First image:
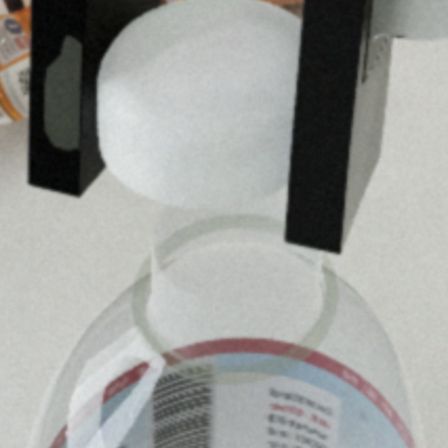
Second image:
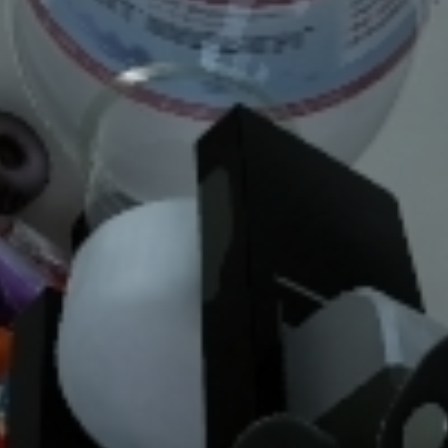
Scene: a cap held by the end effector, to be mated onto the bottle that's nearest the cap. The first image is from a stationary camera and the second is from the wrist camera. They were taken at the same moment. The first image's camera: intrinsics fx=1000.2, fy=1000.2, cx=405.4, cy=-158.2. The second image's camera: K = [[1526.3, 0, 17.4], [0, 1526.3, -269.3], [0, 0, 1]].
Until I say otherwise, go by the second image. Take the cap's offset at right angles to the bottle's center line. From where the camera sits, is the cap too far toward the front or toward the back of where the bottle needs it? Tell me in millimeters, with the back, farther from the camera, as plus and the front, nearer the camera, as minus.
-2.9 mm
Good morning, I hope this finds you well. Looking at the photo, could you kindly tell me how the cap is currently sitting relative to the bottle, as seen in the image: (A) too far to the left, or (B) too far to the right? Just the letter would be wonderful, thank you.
B
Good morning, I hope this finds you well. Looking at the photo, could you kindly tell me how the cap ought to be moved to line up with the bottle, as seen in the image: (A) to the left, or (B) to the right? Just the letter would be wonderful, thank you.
A
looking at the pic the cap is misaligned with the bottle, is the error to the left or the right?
to the right
